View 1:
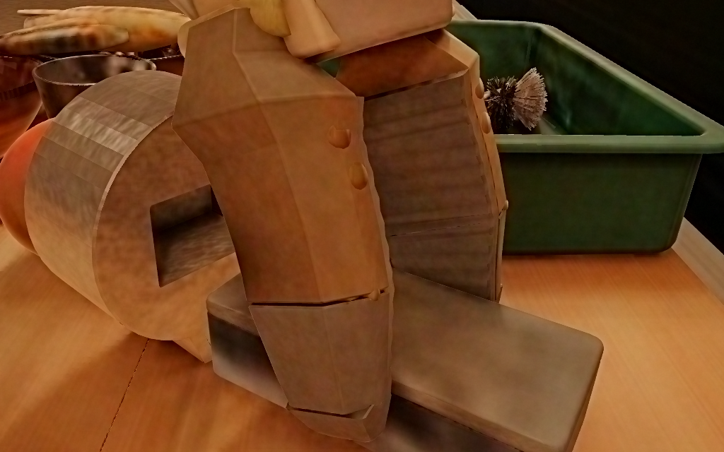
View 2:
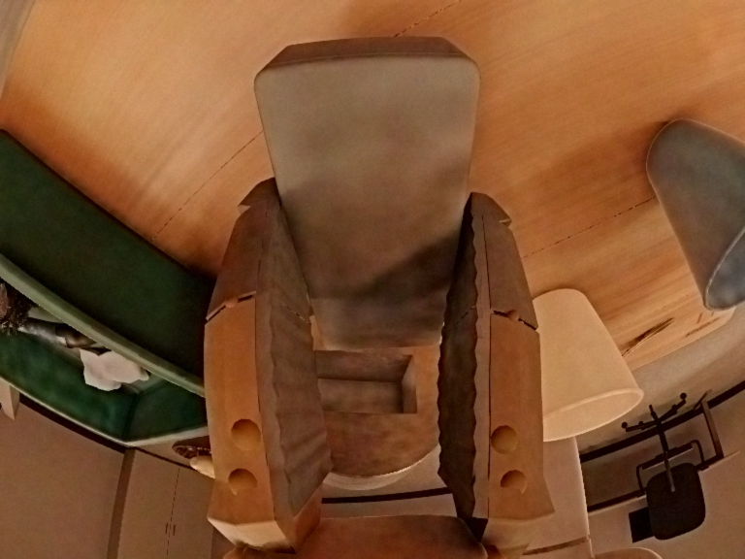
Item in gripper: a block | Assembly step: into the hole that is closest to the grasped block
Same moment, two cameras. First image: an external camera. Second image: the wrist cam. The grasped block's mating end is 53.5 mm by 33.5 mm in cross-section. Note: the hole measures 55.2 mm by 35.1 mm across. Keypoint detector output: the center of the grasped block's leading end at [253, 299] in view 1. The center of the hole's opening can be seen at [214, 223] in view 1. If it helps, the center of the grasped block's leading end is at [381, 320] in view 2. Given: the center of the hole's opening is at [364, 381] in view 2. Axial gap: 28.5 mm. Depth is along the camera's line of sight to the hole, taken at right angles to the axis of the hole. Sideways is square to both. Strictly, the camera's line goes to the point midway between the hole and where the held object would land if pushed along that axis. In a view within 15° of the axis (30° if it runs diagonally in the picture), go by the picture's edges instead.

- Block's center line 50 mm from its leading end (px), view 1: [365, 345]
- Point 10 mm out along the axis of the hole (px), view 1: [230, 232]
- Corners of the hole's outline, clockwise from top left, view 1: [148, 206], [264, 164], [266, 237], [159, 288]
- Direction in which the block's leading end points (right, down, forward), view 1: [-0.86, -0.27, 0.43]
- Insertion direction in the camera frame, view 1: [-0.77, -0.34, 0.54]
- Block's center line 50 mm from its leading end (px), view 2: [377, 245]
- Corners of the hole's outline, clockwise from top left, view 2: [314, 349], [413, 354], [417, 413], [308, 409]
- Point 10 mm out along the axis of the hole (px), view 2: [365, 373]
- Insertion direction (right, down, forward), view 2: [-0.10, 0.66, 0.74]
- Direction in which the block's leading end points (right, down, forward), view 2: [0.05, 0.66, 0.75]
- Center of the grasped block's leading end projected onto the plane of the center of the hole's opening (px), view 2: [374, 349]
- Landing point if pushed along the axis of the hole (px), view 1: [206, 271]

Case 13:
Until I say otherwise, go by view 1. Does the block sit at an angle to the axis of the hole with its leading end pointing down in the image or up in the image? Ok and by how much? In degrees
Down, 6.6°

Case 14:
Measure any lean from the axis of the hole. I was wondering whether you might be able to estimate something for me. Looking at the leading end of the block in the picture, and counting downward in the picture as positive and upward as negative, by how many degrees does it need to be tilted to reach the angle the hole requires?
-6.6°

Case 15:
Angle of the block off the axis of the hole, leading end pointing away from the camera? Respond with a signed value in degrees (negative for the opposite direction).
-5.8

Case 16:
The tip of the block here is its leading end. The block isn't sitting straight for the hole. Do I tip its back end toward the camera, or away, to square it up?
Toward

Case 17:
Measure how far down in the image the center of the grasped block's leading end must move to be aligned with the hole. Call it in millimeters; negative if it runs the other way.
-18

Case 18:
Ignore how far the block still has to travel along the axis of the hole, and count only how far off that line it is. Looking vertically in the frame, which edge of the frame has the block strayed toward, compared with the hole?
The bottom edge

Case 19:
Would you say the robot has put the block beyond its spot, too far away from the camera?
Yes

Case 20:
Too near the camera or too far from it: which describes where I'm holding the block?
Too far from it.
